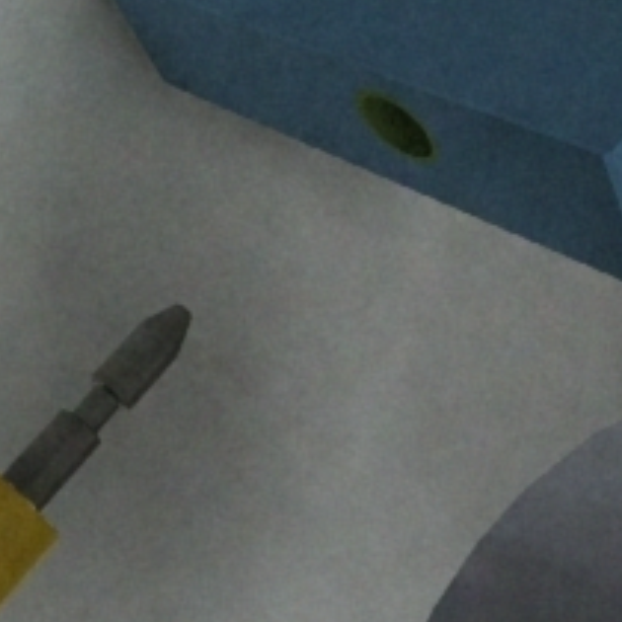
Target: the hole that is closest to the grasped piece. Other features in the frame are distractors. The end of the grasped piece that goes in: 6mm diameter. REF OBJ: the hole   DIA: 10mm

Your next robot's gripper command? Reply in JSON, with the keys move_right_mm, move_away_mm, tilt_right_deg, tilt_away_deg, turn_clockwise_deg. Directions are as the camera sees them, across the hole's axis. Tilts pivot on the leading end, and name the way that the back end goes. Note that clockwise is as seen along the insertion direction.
{"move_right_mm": 3.5, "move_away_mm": -5.8, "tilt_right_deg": -1, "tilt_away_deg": 3, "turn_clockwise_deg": 0}
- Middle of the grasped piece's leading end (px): (185, 309)
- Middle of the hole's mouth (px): (396, 127)
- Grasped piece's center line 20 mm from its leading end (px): (71, 436)
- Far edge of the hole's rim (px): (384, 139)
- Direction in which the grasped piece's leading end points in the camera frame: [0.67, -0.71, 0.21]
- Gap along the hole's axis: 31 mm
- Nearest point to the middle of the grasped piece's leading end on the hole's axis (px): (215, 322)
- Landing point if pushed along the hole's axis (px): (360, 121)
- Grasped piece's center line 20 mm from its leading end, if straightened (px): (68, 434)
